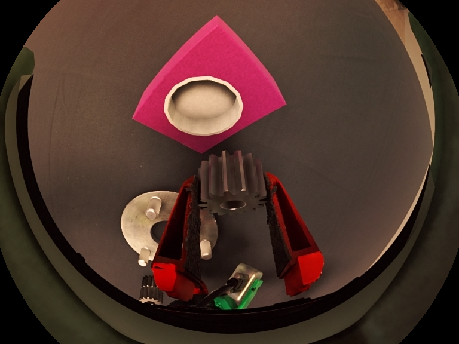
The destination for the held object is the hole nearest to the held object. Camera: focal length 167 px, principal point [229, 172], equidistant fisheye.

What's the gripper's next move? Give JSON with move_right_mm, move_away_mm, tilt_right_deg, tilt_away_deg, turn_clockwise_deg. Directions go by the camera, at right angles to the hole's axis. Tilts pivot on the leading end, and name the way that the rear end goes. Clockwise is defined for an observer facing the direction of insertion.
{"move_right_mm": -15.8, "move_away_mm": -27.6, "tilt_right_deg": 1, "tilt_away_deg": 4, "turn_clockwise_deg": 0}
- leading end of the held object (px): [230, 169]
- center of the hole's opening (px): [203, 110]
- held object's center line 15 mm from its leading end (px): [231, 189]
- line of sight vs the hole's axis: 41°
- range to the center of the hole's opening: 10.8 cm
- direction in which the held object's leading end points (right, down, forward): [-0.06, -0.85, 0.53]
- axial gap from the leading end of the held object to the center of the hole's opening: 28.4 mm
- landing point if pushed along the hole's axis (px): [227, 136]
